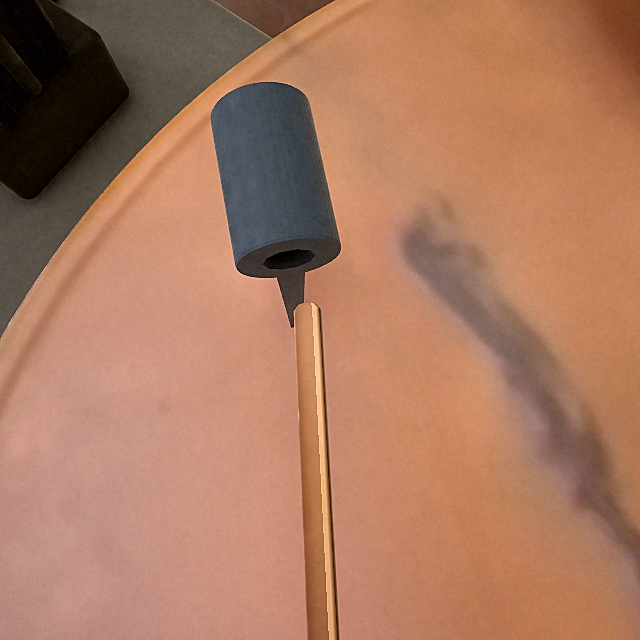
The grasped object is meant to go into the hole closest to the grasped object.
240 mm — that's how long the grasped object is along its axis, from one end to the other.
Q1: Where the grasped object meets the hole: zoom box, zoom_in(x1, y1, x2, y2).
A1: zoom_in(190, 230, 400, 440)
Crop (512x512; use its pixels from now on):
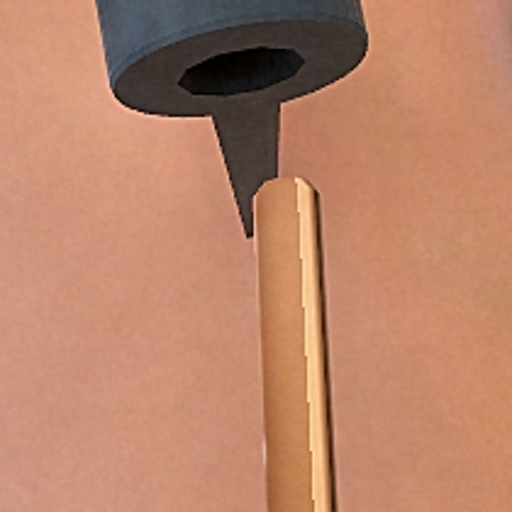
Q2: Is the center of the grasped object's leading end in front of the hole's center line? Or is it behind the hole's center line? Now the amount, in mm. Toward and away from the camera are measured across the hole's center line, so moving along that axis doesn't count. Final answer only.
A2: behind, 7 mm
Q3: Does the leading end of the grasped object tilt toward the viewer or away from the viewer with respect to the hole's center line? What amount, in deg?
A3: away, 7°
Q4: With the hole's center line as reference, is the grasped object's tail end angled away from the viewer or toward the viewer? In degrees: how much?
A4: toward, 7°
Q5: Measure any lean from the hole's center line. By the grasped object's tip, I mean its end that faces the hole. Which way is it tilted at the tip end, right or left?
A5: right
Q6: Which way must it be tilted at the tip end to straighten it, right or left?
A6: left
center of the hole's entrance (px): (241, 72)
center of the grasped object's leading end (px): (286, 186)
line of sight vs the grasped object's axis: 70°
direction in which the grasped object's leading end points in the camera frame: [-0.05, -0.95, 0.32]
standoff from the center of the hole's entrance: 8 mm
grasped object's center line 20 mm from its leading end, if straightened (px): (332, 419)
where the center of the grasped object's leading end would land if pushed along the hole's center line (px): (268, 94)
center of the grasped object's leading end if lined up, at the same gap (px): (260, 170)
